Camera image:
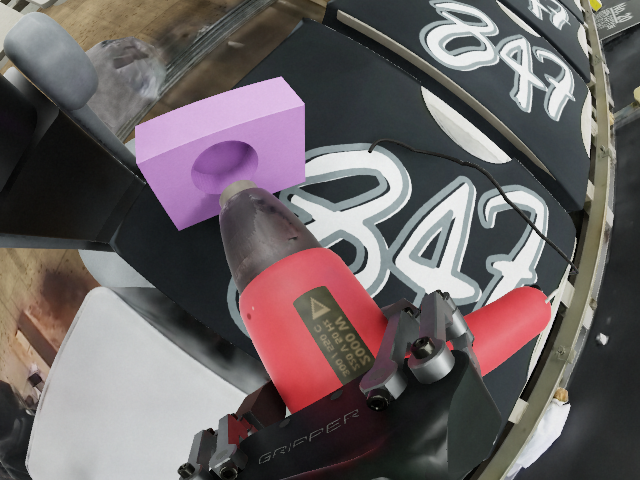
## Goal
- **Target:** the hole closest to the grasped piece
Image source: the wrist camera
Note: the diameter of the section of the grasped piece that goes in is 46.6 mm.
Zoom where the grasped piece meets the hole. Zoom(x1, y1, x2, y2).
zoom(40, 0, 410, 370)
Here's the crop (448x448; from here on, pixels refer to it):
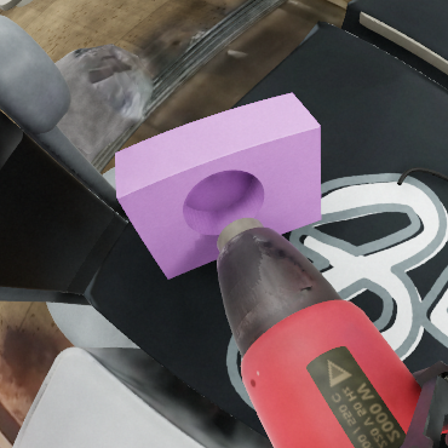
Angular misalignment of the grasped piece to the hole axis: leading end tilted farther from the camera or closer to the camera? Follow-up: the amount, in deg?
farther, 1°
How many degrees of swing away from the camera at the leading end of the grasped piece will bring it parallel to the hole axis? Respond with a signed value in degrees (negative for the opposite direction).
-1
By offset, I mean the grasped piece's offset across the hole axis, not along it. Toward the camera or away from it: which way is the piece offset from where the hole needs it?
Away
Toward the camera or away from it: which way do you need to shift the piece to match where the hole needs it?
Toward
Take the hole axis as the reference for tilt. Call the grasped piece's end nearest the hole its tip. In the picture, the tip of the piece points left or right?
left
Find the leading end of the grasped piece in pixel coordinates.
(240, 236)
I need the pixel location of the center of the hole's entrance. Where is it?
(224, 204)
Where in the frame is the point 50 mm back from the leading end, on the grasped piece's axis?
(273, 296)
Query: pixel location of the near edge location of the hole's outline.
(212, 174)
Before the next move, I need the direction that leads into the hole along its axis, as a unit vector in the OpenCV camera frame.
[-0.44, -0.79, 0.43]
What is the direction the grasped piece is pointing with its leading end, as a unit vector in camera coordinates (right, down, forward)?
[-0.52, -0.74, 0.43]
